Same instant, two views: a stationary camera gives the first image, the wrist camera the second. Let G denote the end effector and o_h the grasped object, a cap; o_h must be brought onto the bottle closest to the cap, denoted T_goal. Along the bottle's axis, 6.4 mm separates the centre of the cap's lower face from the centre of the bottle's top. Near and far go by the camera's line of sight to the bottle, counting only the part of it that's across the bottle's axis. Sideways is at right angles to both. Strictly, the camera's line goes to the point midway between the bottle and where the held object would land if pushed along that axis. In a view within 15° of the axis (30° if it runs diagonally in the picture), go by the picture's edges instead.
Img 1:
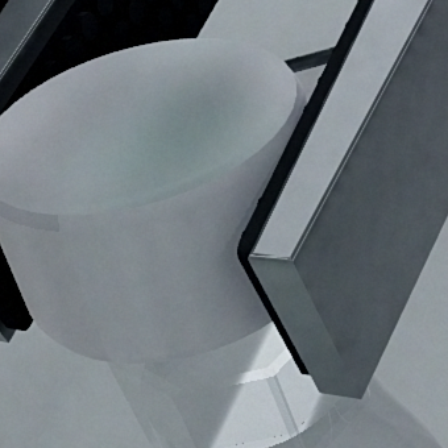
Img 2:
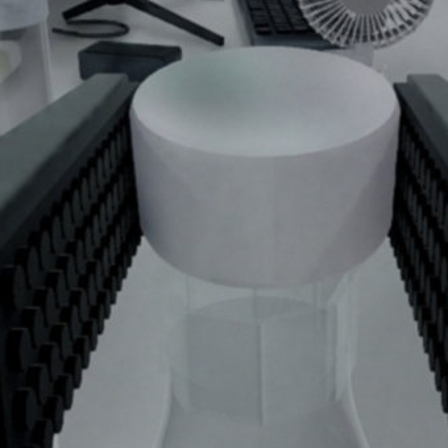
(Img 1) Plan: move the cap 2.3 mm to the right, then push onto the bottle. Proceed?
Not yet. Swing the cap's upper end 5° to the left and 6° toward the viewer, pivoting on its lower end. Then make that move, and slide it straight on.
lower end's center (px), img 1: [185, 266]
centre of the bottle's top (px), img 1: [222, 297]
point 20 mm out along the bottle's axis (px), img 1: [163, 160]
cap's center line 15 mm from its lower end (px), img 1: [146, 148]
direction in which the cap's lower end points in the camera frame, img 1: [0.19, 0.79, 0.58]
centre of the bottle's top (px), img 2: [254, 272]
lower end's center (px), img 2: [265, 223]
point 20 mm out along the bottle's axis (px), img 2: [251, 130]
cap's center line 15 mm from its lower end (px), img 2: [264, 121]
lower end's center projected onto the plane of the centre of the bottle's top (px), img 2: [266, 266]
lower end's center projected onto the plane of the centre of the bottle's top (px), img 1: [203, 307]
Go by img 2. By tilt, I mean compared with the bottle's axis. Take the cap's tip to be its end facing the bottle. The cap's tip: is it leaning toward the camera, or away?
away
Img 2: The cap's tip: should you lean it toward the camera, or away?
toward
